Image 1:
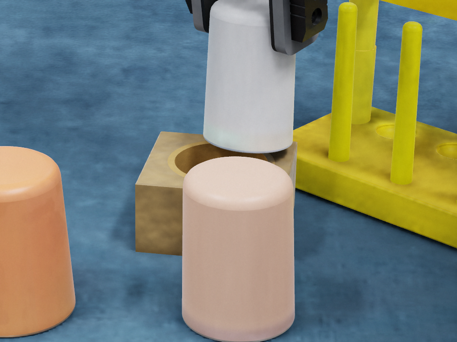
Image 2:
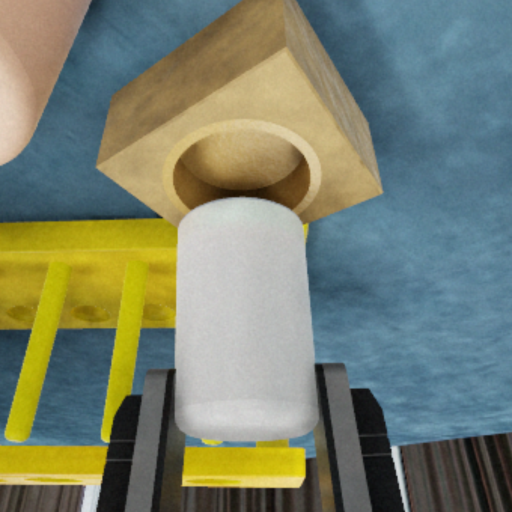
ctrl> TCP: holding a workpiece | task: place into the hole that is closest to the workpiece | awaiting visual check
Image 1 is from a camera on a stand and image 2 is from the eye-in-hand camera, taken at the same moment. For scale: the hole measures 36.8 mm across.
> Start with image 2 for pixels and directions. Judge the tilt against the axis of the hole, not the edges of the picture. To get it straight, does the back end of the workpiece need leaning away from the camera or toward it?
Toward the camera
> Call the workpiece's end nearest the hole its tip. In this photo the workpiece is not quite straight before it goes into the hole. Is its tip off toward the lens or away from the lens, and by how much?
Toward the lens, 5°
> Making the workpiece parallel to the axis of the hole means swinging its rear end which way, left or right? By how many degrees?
left, 1°
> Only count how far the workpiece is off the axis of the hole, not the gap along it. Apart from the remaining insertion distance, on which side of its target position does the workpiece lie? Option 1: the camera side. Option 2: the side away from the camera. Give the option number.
2
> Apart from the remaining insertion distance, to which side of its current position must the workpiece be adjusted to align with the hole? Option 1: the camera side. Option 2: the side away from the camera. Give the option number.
1
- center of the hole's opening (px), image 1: (221, 161)
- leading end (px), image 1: (247, 138)
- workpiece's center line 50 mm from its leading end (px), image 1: (257, 17)
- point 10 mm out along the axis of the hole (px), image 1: (221, 138)
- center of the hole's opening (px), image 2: (241, 183)
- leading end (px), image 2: (240, 233)
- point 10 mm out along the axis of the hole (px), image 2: (241, 212)
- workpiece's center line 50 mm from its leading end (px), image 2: (243, 411)
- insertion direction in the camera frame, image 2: [0.01, -0.84, 0.54]
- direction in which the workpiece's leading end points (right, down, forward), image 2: [-0.01, -0.89, 0.46]
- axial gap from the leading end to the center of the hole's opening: 5.5 mm
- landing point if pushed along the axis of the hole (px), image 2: (240, 218)
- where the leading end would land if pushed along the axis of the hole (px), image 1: (247, 151)
